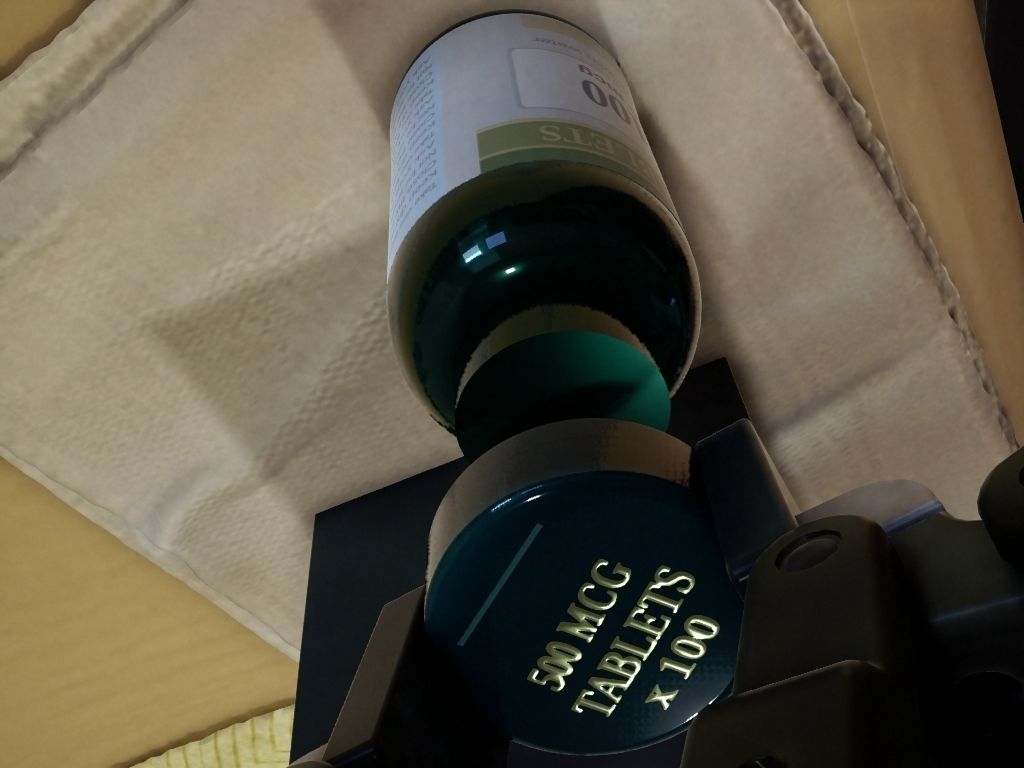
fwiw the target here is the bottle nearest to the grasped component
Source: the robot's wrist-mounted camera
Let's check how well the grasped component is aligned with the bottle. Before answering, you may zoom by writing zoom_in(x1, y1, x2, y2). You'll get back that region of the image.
zoom_in(260, 188, 840, 768)
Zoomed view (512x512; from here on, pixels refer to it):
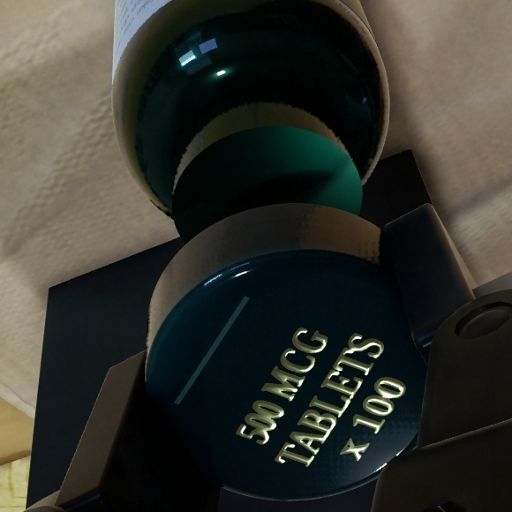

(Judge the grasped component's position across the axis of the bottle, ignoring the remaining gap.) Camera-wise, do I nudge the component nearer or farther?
nearer

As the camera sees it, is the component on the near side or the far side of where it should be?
the far side

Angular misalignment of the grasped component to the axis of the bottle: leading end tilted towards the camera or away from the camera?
Away

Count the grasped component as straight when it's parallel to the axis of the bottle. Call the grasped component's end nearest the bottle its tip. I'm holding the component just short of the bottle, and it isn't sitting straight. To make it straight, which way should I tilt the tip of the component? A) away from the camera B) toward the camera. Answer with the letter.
B
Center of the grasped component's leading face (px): [287, 326]
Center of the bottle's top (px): [267, 205]
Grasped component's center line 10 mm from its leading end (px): [294, 369]
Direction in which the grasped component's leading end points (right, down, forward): [-0.03, -0.41, 0.91]

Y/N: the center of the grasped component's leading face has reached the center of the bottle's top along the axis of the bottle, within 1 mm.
No
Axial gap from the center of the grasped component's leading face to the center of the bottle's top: 23.0 mm
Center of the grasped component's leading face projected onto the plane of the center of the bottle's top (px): [269, 221]
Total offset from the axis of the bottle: 3.6 mm
